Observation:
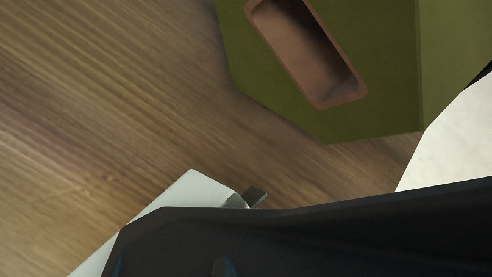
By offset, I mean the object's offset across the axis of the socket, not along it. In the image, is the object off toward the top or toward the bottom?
Bottom
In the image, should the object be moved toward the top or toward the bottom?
Top
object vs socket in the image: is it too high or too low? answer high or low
low
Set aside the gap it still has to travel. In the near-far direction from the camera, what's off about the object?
It's too near the camera.
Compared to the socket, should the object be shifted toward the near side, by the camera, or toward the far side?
Toward the far side, 14.2 mm.
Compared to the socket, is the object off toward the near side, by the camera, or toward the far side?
Toward the near side, 14.2 mm.
